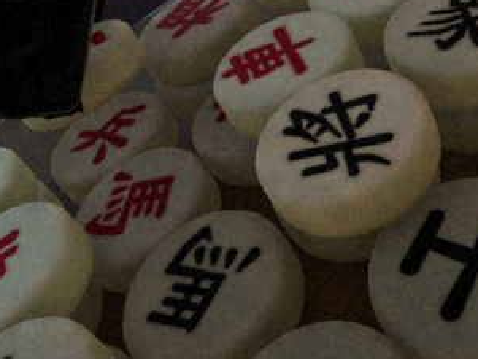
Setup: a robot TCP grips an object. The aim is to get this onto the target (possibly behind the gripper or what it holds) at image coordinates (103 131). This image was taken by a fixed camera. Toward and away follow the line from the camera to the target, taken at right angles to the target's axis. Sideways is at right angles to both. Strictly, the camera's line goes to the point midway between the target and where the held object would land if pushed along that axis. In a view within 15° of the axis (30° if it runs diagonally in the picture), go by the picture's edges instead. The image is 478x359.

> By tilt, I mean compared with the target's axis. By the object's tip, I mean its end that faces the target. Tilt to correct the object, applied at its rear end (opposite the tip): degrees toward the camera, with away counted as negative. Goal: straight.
8°
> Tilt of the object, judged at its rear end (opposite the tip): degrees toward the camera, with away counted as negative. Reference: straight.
-8°
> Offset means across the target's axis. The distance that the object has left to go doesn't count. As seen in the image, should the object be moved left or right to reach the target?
Left
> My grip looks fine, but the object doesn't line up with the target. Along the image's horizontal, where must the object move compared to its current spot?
To the left of it.
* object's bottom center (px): (90, 90)
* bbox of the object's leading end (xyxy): [31, 51, 148, 135]
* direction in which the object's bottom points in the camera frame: [0.43, 0.80, 0.41]
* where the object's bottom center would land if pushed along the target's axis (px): (117, 124)
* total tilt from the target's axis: 8°
